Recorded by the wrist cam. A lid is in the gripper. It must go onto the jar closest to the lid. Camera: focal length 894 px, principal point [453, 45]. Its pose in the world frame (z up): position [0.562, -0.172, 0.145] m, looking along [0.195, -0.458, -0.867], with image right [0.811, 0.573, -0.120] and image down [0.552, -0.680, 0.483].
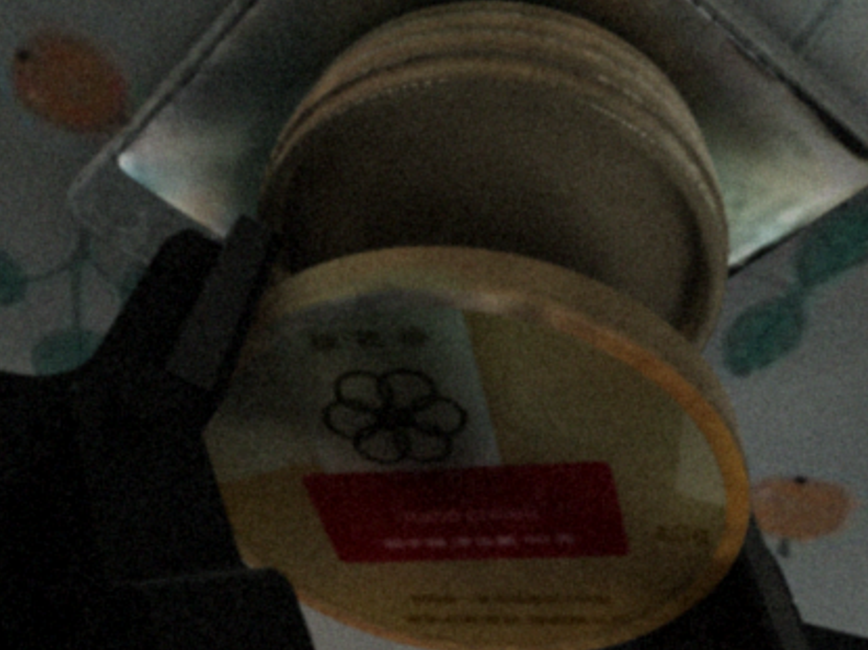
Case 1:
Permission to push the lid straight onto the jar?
No. Move the lid 12.5 mm to the near side. Then push it straight on.
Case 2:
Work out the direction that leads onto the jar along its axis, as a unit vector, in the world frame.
[0.00, 0.00, -1.00]
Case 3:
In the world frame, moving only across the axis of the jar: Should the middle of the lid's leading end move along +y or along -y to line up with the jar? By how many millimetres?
+y, 10.5 mm
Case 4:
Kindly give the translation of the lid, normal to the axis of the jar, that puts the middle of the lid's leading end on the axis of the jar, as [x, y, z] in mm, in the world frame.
[-6.7, 10.5, 0.0]
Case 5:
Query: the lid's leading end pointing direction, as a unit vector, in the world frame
[0.01, -0.01, -1.00]
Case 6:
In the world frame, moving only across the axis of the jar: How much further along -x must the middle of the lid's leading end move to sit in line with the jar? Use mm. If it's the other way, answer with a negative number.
+6.7
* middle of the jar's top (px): [483, 280]
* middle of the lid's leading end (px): [463, 453]
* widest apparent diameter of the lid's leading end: 546 px
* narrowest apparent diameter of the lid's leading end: 358 px
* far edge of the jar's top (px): [463, 435]
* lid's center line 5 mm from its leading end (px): [459, 485]
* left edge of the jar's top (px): [251, 247]
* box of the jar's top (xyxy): [251, 80, 726, 437]
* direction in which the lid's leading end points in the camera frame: [0.12, -0.47, 0.87]
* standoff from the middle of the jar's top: 20.6 mm
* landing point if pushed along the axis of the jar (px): [478, 338]
